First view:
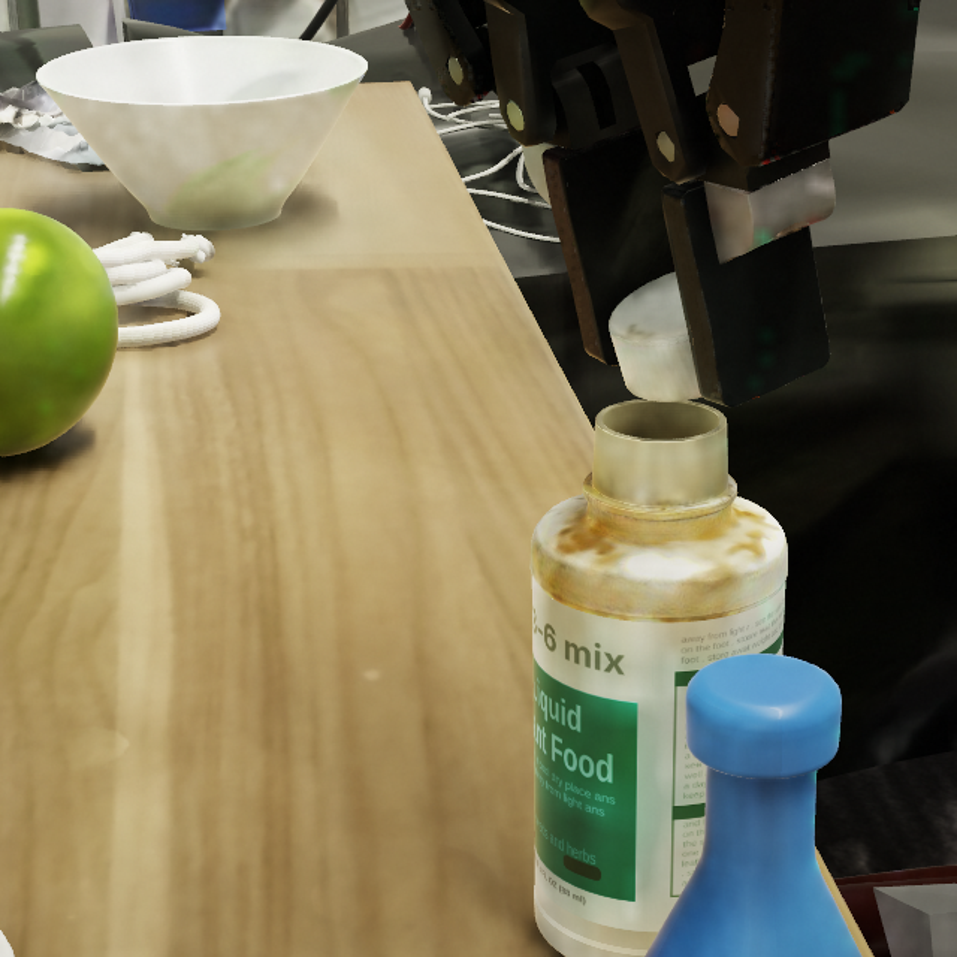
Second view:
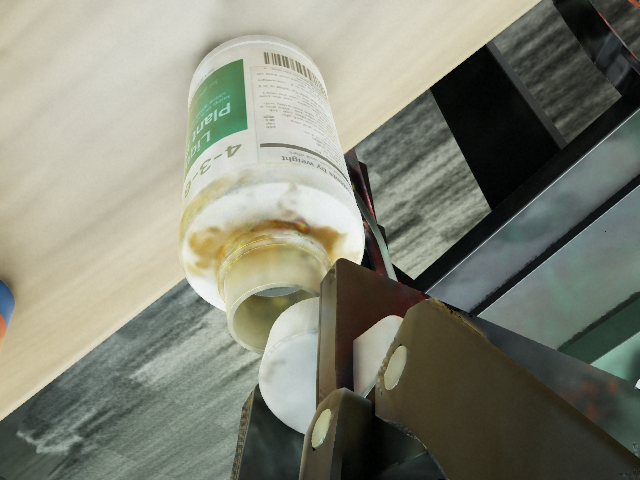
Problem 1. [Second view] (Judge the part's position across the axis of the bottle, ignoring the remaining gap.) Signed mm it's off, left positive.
-10 mm

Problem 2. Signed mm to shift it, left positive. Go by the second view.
10 mm

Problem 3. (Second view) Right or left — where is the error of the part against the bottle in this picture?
Right

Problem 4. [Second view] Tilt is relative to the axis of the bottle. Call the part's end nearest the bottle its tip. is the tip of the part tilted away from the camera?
yes

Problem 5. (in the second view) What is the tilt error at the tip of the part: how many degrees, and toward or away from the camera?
13° away from the camera

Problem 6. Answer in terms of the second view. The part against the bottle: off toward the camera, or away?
away

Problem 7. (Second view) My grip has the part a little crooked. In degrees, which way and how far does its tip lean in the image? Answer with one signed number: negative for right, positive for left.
-14°

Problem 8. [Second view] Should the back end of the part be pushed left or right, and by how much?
Right, 14°
